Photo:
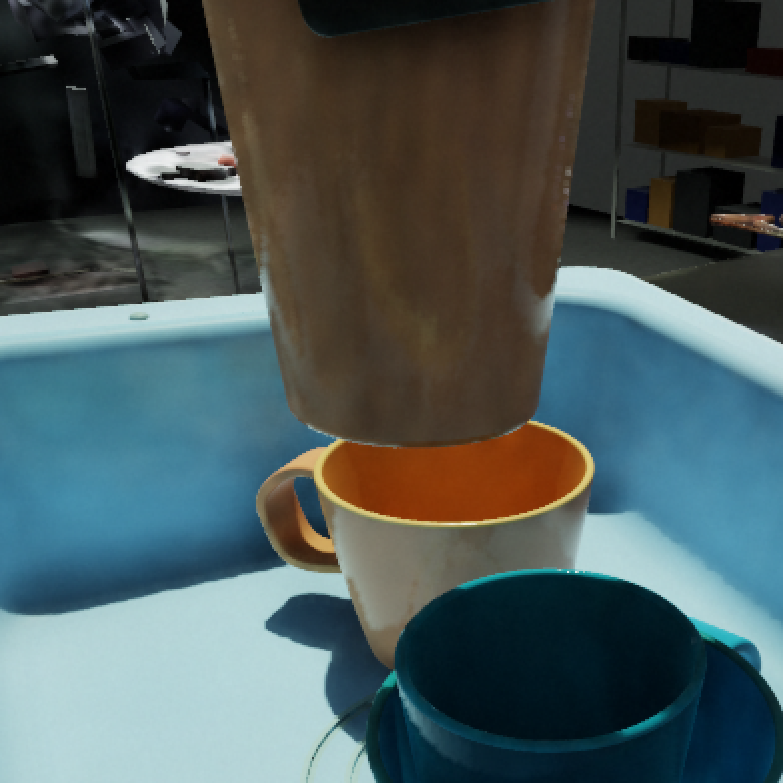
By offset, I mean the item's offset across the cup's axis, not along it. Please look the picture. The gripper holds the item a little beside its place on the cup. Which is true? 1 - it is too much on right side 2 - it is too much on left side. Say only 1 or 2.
2
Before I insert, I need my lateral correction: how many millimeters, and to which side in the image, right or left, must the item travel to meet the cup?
16.5 mm, right
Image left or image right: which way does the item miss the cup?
Image left
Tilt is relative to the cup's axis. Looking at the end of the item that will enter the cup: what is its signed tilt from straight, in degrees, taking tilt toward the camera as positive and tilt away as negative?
2°
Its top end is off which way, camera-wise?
Away from the camera.
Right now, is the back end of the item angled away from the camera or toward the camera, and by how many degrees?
Away from the camera, 2 degrees
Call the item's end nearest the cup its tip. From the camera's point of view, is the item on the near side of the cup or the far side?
The far side.
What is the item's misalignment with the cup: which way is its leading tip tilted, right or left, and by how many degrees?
Left, 2 degrees
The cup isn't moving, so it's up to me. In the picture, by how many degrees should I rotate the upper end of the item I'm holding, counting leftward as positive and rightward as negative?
2°
